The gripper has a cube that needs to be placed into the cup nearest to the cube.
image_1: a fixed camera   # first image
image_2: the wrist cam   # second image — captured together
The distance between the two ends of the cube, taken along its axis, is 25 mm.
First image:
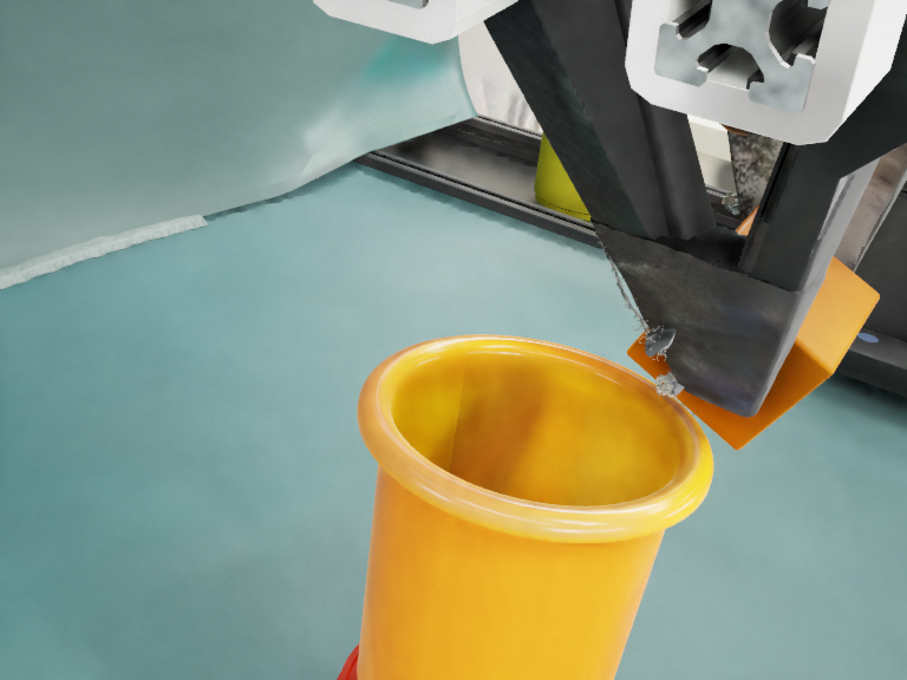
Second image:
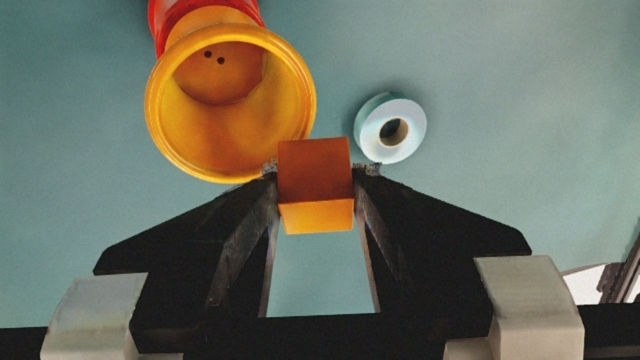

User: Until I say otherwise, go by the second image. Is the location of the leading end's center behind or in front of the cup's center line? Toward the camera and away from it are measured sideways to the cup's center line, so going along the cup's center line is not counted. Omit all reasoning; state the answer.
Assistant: Behind

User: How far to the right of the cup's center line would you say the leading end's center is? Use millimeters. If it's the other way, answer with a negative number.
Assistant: 19.3

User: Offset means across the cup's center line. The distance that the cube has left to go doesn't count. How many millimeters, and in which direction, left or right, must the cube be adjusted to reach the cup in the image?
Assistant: 19.3 mm, left

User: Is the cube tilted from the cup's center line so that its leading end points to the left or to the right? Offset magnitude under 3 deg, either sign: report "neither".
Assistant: Right

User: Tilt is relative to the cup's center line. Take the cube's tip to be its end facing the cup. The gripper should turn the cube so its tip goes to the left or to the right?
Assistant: So the tip goes to the left.

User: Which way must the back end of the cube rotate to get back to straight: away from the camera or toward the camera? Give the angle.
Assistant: Toward the camera, 23°

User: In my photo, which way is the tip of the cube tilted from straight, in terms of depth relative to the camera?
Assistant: Toward the camera
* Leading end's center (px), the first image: x=709, y=365
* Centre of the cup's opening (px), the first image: x=536, y=411
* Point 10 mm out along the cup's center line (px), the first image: x=548, y=358
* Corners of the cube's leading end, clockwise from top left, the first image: x=684, y=285, x=789, y=375, x=736, y=453, x=623, y=354
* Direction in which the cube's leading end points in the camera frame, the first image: [-0.37, 0.55, 0.75]
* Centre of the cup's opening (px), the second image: x=235, y=112
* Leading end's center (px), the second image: x=314, y=157
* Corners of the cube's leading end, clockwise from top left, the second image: x=276, y=140, x=347, y=135, x=347, y=172, x=284, y=176
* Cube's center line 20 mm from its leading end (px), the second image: x=316, y=205
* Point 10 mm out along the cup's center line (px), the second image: x=239, y=125
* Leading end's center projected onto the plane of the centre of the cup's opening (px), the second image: x=308, y=147
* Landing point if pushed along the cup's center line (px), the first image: x=697, y=404

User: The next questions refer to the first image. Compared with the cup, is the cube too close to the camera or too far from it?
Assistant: Too far
